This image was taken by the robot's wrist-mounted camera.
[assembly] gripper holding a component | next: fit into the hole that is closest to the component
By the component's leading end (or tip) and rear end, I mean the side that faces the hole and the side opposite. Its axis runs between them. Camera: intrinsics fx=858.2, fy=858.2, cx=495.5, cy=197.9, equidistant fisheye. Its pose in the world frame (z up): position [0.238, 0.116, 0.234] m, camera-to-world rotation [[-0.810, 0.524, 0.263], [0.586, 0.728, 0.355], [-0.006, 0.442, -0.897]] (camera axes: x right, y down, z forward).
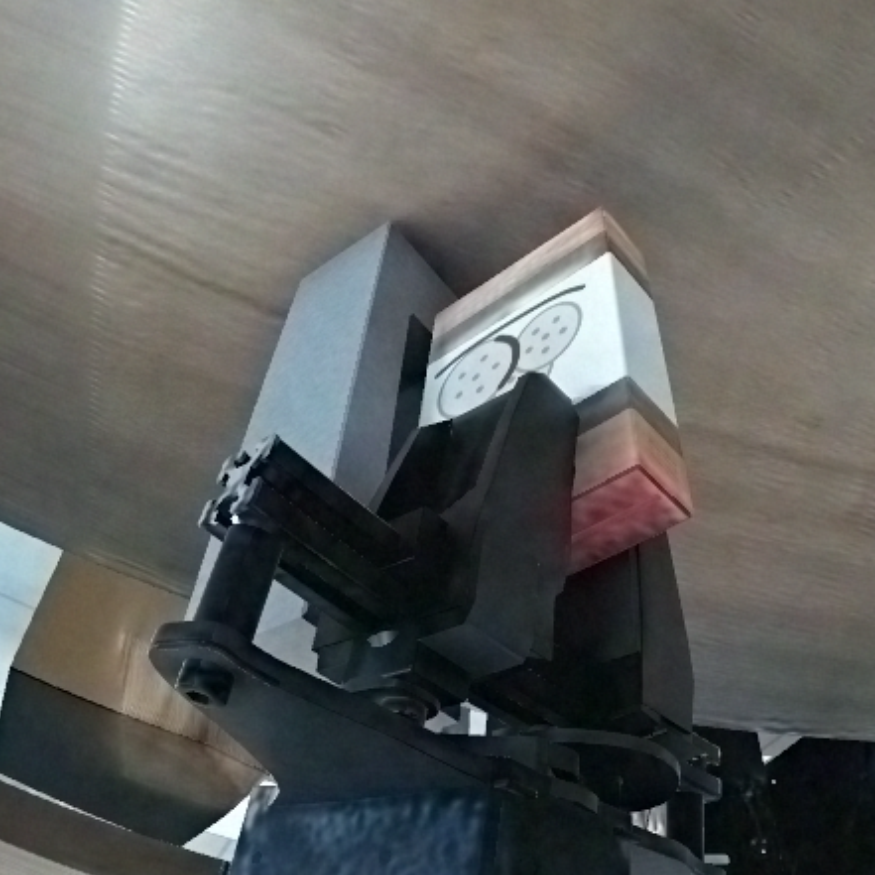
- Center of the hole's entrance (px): (420, 445)
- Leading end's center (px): (443, 448)
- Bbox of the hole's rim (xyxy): [371, 310, 454, 623]
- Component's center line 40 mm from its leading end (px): (611, 351)
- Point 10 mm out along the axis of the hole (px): (460, 424)
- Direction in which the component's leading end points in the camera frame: [-0.78, 0.54, 0.32]
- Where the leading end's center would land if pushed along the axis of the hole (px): (427, 456)
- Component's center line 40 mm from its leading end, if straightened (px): (617, 353)

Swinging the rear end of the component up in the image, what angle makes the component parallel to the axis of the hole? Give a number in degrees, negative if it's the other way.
-1

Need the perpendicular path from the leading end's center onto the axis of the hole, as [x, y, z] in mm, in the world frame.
[0.0, -2.3, -1.1]

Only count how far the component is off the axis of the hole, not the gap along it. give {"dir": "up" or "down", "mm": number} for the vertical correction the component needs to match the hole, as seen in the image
{"dir": "up", "mm": 2.5}

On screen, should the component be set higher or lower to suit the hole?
higher

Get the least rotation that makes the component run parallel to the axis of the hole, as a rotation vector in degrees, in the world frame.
[0, -2, -3]

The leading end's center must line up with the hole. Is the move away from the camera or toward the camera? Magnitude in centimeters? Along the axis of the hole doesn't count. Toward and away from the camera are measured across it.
Toward, 0.04 cm

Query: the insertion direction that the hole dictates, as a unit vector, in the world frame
[1.00, 0.00, 0.00]

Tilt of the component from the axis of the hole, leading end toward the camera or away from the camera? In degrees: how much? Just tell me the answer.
Away, 4°

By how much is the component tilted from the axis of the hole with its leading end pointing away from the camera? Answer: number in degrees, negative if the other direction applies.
+4
